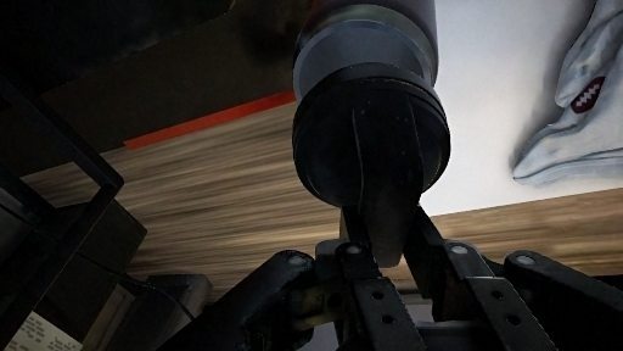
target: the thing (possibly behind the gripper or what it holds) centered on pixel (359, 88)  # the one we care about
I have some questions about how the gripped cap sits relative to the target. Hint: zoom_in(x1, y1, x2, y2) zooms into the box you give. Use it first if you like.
zoom_in(230, 0, 580, 350)
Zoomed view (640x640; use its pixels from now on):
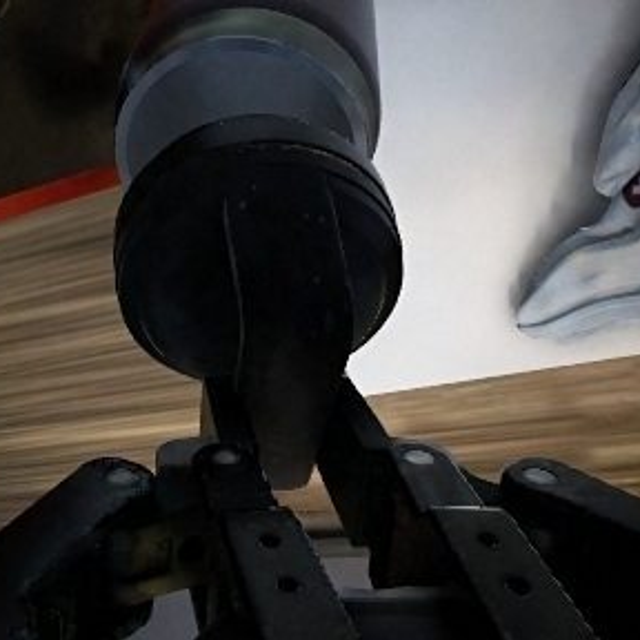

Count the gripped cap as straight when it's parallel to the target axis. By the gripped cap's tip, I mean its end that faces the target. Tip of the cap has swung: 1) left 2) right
1

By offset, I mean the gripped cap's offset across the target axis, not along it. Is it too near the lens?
No
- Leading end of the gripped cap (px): (246, 219)
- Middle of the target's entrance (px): (237, 161)
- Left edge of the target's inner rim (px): (124, 144)
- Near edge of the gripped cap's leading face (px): (267, 113)
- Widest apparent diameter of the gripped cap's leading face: 242 px
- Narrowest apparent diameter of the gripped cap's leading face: 186 px
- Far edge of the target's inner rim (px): (222, 250)
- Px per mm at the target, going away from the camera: 2.8
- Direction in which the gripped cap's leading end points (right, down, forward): [-0.01, -0.73, 0.68]
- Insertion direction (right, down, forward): [0.19, -0.69, 0.70]
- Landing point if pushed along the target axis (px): (253, 180)
